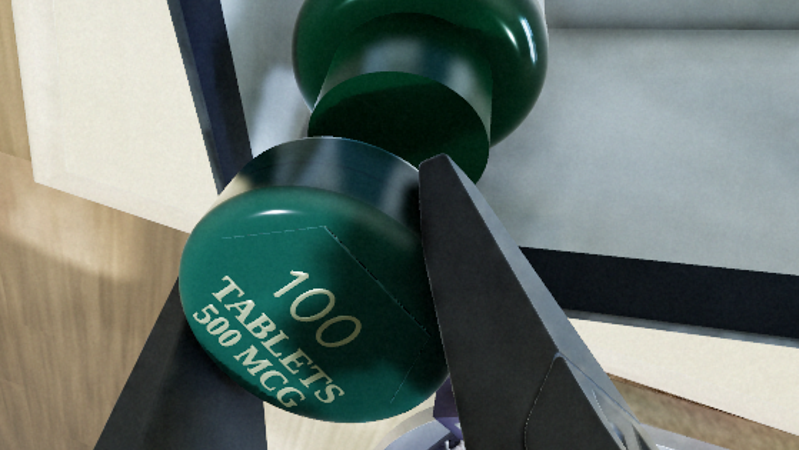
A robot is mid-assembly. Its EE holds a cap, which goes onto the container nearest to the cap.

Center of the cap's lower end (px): (338, 248)
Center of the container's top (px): (394, 147)
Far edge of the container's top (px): (378, 208)
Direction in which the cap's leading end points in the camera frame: [0.31, -0.44, 0.84]
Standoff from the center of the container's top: 20.2 mm
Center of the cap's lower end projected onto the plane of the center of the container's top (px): (360, 165)
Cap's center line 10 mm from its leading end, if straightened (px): (324, 298)
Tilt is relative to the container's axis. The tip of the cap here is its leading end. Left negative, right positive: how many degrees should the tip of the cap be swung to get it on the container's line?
-4°
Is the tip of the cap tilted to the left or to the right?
The tip is tilted to the right.
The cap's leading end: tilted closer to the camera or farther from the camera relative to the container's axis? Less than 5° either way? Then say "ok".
Farther
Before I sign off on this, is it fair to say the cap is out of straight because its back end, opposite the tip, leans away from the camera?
No
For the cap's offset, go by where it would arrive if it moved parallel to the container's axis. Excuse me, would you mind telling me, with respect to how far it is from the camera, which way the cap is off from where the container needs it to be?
Too far from the camera
